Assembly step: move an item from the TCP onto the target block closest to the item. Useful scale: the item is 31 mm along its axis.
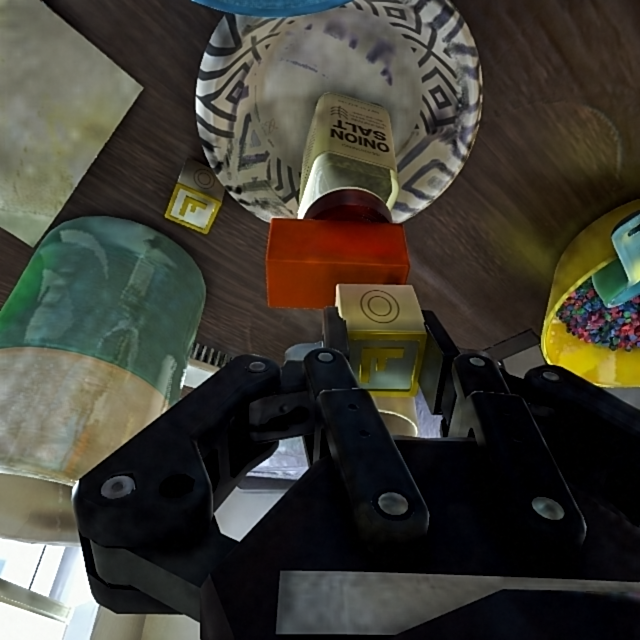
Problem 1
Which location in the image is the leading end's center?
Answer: (371, 314)
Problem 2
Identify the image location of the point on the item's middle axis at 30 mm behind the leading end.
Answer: (380, 365)
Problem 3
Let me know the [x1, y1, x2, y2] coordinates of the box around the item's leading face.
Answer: [332, 282, 413, 343]
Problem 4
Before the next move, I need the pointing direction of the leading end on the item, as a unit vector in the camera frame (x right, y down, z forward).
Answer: [-0.02, -0.59, 0.80]
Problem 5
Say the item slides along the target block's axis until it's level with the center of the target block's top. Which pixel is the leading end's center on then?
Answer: (368, 284)
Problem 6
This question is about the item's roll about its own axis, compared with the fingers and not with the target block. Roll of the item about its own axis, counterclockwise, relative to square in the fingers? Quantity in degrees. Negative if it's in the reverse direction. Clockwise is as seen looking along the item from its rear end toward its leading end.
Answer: 1
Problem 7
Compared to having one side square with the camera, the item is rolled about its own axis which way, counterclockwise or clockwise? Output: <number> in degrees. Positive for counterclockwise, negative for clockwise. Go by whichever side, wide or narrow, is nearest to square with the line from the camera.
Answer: -14
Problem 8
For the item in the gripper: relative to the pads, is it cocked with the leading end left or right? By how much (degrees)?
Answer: 0°
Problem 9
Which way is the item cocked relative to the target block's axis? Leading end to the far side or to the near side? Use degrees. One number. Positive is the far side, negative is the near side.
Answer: 12
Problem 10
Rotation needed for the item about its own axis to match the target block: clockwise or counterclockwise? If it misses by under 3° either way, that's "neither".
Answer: neither
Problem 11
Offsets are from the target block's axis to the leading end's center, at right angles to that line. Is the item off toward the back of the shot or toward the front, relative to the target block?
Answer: Toward the front
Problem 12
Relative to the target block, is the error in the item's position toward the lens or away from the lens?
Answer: Toward the lens
